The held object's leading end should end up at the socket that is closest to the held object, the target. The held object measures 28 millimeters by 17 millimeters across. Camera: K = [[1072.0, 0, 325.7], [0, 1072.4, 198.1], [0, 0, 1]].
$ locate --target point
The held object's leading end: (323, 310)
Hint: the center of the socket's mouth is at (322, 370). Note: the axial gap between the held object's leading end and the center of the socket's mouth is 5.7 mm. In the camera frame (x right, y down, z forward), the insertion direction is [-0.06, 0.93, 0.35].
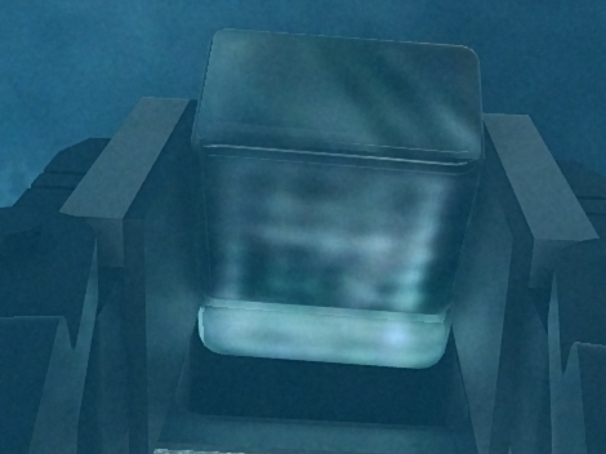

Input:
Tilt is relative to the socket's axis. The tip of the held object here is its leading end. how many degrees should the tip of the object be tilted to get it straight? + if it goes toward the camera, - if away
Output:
+29°
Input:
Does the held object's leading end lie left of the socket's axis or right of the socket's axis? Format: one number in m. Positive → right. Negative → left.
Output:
-0.0003
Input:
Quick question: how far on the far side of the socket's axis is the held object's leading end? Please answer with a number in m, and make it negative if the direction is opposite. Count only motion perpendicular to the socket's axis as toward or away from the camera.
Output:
0.0042
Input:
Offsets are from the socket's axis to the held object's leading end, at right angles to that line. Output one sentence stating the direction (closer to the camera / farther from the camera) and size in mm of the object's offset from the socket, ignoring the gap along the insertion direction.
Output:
The object is 4.2 mm farther from the camera.
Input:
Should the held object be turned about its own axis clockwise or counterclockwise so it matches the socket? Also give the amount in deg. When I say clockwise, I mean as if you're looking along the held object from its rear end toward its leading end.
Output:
2 deg counterclockwise
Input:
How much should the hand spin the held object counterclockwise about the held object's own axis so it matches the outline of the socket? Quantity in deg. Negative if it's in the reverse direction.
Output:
2
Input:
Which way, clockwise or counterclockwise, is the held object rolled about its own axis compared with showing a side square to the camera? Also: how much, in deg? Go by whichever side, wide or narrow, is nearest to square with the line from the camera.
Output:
1 deg counterclockwise
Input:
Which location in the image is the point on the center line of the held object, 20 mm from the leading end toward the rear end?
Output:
(333, 200)
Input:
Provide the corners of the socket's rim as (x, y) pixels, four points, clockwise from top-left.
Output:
(193, 321), (450, 334), (473, 428), (170, 413)
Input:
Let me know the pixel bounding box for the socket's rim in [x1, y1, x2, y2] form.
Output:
[170, 321, 473, 428]
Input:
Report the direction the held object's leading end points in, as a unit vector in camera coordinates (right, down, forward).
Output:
[-0.05, 0.65, 0.76]
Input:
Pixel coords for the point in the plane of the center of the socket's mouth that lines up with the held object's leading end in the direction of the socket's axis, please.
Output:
(321, 352)
